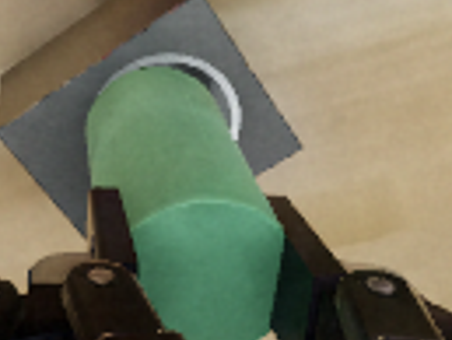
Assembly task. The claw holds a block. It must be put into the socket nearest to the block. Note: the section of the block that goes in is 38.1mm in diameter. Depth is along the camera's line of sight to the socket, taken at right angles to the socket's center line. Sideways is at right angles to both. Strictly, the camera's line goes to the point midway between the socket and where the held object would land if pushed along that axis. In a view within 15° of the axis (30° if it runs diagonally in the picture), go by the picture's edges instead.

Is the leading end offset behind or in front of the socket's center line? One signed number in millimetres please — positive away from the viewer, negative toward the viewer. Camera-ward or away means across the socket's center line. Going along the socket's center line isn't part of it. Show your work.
Leading end at [152, 128], socket at [164, 125]
Gap along the axis ≈ 3.5 mm
Pushed straight in, it lands at [150, 123]
Its miss has a component of 6.1 px toward the viewer
Scale that way ≈ 3.11 px/mm
Offset = 6.1 / 3.11 = 2.0 mm
Final answer: -2.0
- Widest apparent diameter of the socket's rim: 136 px
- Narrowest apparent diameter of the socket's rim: 120 px
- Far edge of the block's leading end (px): [171, 183]
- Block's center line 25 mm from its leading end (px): [164, 169]
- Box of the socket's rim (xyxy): [97, 62, 232, 184]
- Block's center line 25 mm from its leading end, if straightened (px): [165, 169]
